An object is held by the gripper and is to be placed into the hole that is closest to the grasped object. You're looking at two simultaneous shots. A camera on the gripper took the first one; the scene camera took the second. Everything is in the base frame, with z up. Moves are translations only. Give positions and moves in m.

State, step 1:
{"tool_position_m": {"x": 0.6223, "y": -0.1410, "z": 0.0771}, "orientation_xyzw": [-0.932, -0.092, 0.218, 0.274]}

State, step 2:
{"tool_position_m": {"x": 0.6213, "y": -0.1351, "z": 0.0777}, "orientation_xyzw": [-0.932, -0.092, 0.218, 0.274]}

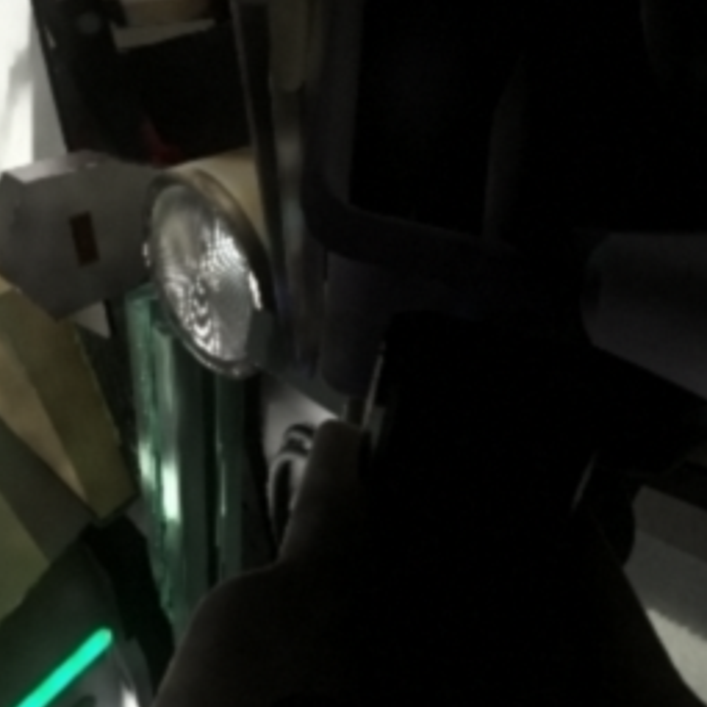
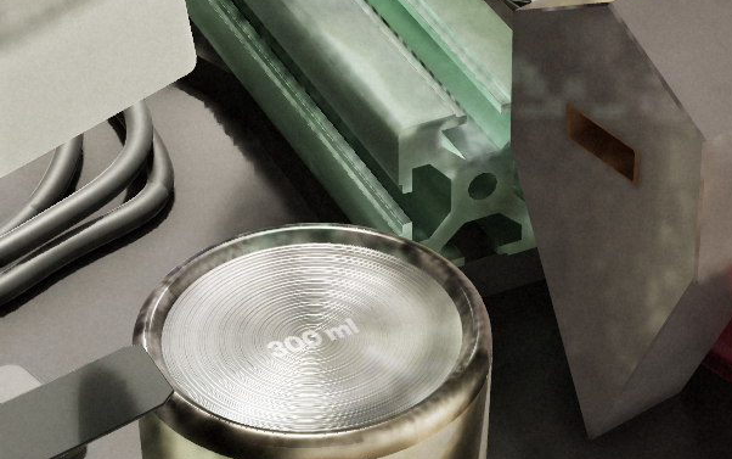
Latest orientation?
[-0.932, -0.092, 0.218, 0.274]
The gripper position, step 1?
{"x": 0.6223, "y": -0.1410, "z": 0.0771}
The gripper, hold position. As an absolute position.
{"x": 0.6213, "y": -0.1351, "z": 0.0777}
